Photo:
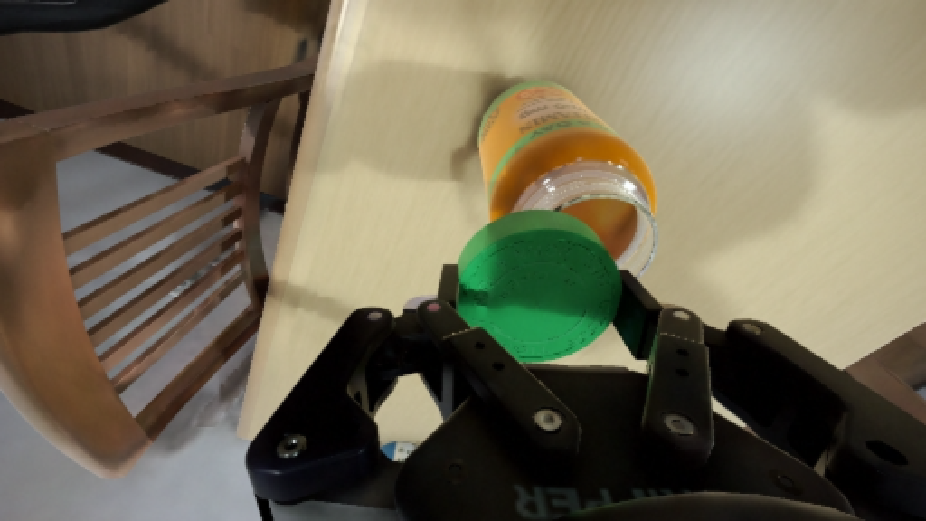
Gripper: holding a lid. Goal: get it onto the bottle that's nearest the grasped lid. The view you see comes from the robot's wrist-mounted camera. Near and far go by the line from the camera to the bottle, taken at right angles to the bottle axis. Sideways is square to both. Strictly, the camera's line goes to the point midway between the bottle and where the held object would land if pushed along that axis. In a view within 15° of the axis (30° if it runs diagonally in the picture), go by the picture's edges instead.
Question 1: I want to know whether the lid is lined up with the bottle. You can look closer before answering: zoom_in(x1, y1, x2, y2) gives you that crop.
zoom_in(330, 0, 750, 420)
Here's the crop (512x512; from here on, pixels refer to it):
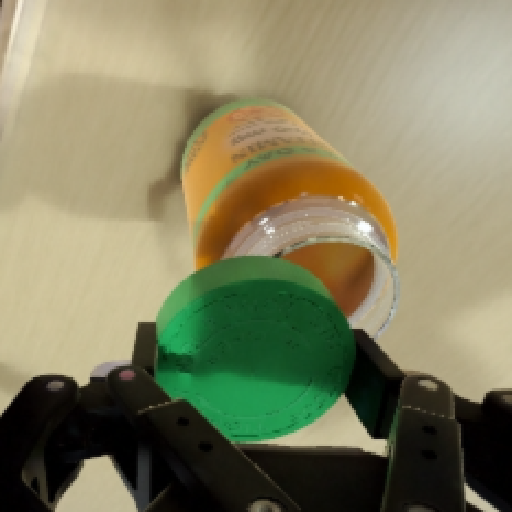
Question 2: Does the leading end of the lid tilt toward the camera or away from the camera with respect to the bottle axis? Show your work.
If it were straight, the lid would be seen about 40° from end-on
It's seen about 36° from end-on
Its back end leans 40 - 36 = 4° toward the camera, so its leading end points away from the camera
Answer: Away
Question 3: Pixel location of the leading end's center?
[244, 341]
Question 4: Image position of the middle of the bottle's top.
[316, 311]
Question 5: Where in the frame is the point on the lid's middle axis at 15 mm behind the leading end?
[251, 366]
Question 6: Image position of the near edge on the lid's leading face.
[210, 264]
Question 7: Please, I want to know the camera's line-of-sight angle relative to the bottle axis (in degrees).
39°
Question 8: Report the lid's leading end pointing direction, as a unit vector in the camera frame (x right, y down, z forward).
[0.00, -0.52, 0.86]
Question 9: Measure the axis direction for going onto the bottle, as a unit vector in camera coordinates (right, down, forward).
[-0.01, -0.58, 0.81]
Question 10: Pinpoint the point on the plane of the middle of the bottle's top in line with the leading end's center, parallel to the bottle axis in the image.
[241, 329]
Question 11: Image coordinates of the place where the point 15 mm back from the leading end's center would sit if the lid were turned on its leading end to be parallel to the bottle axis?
[251, 368]
